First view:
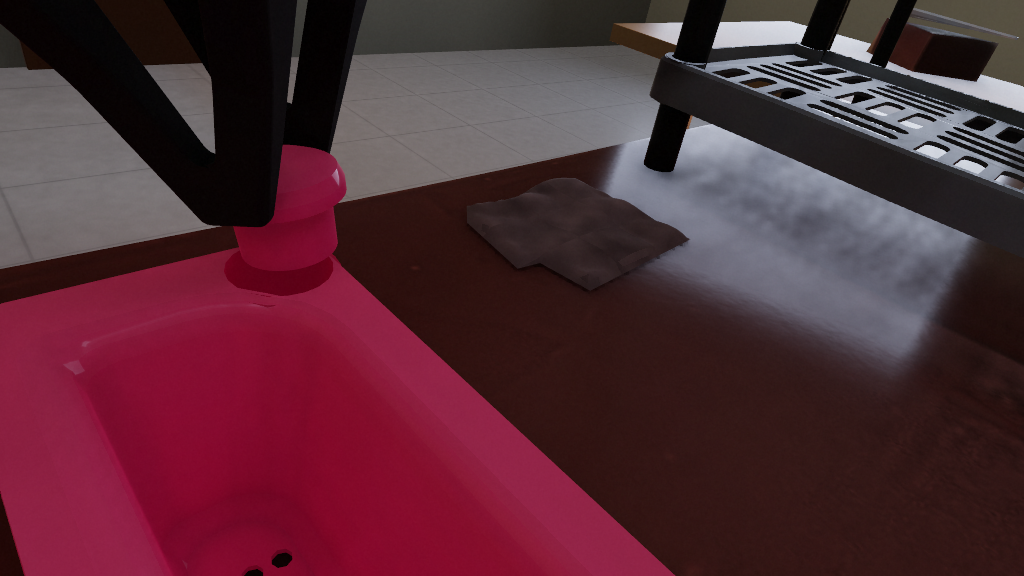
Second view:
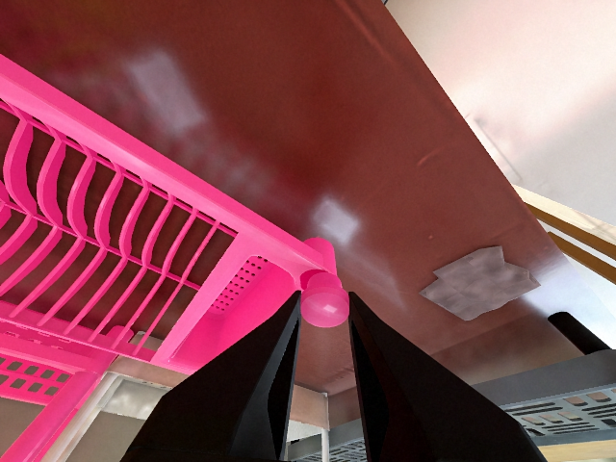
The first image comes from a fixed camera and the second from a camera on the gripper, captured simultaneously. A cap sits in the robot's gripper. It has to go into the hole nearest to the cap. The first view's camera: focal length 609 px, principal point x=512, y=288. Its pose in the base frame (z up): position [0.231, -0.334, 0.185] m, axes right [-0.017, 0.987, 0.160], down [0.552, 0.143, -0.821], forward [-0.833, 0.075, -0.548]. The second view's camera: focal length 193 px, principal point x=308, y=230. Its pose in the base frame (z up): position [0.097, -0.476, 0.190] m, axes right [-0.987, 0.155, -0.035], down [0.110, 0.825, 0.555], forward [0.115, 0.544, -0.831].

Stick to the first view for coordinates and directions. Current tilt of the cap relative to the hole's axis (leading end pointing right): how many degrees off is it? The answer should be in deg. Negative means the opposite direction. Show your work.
Leading end at x=290, y=246
10 mm back along its center line: x=282, y=208
If it were straight, that would be at x=288, y=209
The difference has a component of 5.8 px left
At about 4.62 px/mm, that's 5.8 / 4.62 = 1.3 mm
Its rear end leans asin(1.3 / 10) = 7° that way, so its leading end points right
Answer: 7
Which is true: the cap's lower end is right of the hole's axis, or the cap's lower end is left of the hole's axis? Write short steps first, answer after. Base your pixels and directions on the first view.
Leading end at x=290, y=246, hole at x=280, y=266
Gap along the axis ≈ 2.9 mm
Pushed straight in, it lands at x=290, y=256
Its miss has a component of 11.1 px right
Scale that way ≈ 4.46 px/mm
Offset = 11.1 / 4.46 = 2.5 mm
Answer: right
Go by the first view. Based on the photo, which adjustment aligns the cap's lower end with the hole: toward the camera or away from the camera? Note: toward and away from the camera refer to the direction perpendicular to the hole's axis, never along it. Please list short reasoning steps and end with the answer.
The first view: leading end at x=290, y=246, hole at x=280, y=266
The second view: leading end at x=324, y=285, hole at x=316, y=282
Let g be the gap along the axis, d the offset away from the first view's camera, and s the offset to the right in the first view
s ≈ 2.5 mm
In the first view it looks 4.8 mm out along the axis: 0.84 g + 0.54 d - 0.01 s = 4.8
In the second view it looks 5.1 mm across the axis (right is positive): 0.89 d + 0.45 s = 5.1
Solving: g = 2.9 mm, d = 4.5 mm
Answer: toward
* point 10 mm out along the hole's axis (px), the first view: x=278, y=229
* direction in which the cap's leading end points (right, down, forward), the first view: [-0.03, 0.83, 0.56]
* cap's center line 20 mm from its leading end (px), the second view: x=324, y=311
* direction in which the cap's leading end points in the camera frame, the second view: [0.07, -0.44, 0.89]
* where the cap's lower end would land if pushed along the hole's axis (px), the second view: x=324, y=282
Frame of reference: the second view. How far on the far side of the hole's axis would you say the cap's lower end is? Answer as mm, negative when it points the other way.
0.3
